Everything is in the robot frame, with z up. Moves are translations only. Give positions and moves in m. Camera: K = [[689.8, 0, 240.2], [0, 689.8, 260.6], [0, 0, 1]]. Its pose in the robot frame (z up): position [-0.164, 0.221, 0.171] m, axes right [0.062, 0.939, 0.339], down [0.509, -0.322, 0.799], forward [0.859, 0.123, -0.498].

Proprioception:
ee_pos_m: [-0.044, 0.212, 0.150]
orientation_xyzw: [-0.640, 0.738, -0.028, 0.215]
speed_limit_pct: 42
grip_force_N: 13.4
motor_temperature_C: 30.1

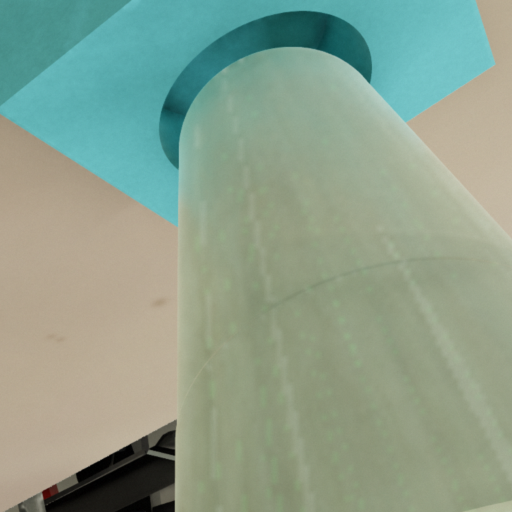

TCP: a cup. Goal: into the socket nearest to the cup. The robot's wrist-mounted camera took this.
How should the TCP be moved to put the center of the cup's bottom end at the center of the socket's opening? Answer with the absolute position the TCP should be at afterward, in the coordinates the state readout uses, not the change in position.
[-0.048, 0.212, 0.138]
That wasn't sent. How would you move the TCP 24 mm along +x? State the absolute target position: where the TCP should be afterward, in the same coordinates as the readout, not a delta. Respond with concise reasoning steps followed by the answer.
Now at [-0.044, 0.212, 0.150]
Move by [0.024, 0.000, 0.000]
x: -0.044 + 0.024 = -0.020
y: 0.212 + 0.000 = 0.212
z: 0.150 + 0.000 = 0.150
Answer: [-0.020, 0.212, 0.150]
